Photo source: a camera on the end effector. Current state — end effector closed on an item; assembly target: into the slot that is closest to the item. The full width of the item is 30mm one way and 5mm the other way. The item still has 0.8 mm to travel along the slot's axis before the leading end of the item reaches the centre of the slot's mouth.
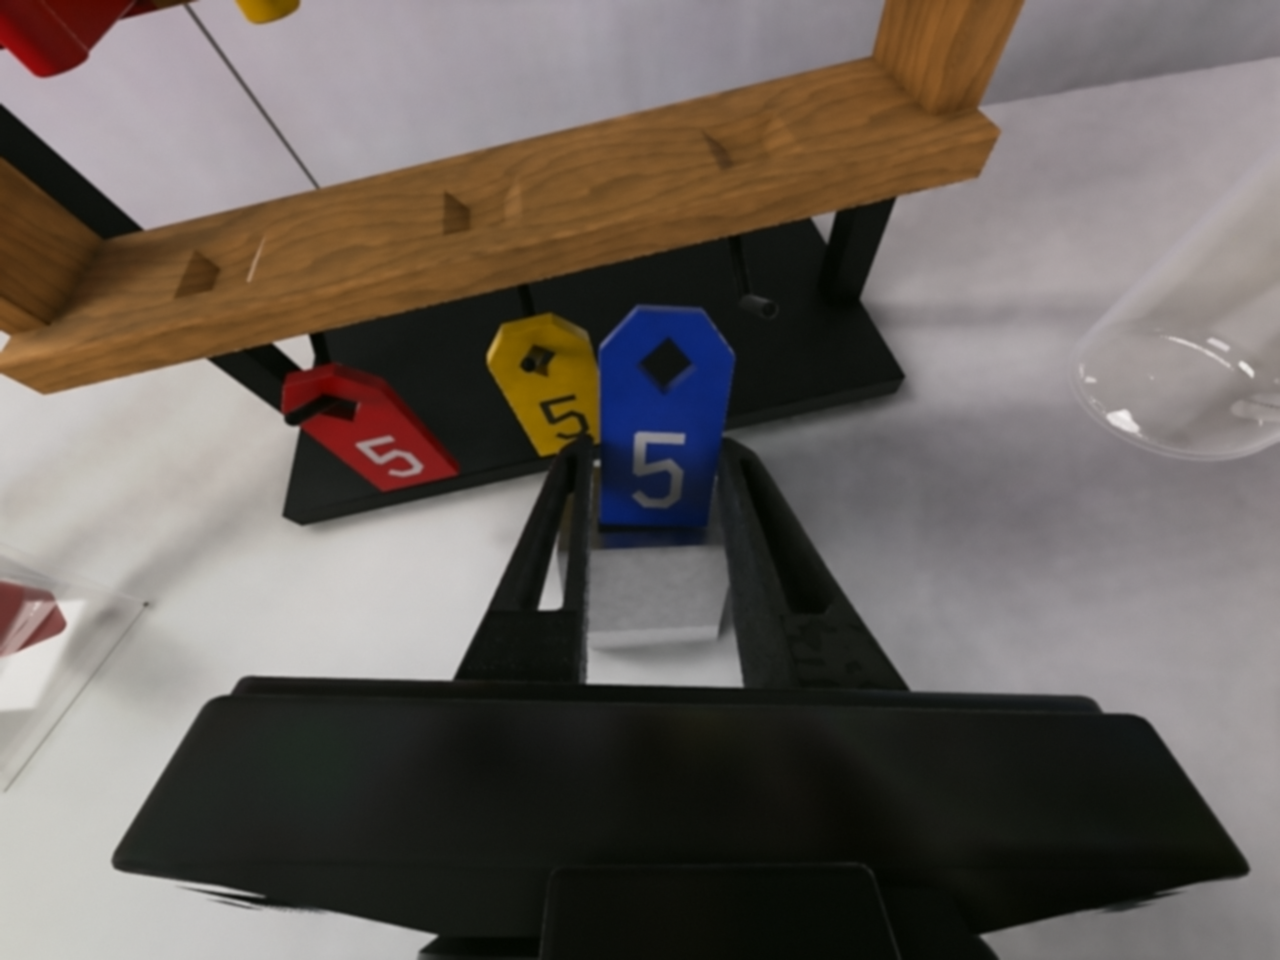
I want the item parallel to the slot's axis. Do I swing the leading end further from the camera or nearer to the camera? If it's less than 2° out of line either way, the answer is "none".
further

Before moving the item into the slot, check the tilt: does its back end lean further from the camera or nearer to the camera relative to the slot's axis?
further

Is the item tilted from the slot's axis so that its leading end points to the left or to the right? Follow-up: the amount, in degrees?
left, 1°

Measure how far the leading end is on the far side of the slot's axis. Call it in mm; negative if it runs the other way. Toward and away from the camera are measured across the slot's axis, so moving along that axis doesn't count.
0

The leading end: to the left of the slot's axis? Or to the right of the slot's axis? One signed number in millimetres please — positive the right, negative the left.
0

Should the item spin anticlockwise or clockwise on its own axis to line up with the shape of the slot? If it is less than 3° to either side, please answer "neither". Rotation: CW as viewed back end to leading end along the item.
anticlockwise

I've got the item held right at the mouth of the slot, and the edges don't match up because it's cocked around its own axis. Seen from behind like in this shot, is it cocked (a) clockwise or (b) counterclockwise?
a
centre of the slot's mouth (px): [651, 523]
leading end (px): [653, 520]
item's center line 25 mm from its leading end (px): [659, 443]
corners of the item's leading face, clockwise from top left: [601, 512], [705, 516], [707, 528], [600, 524]
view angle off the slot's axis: 45°
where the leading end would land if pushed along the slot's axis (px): [653, 522]
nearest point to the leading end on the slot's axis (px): [652, 521]
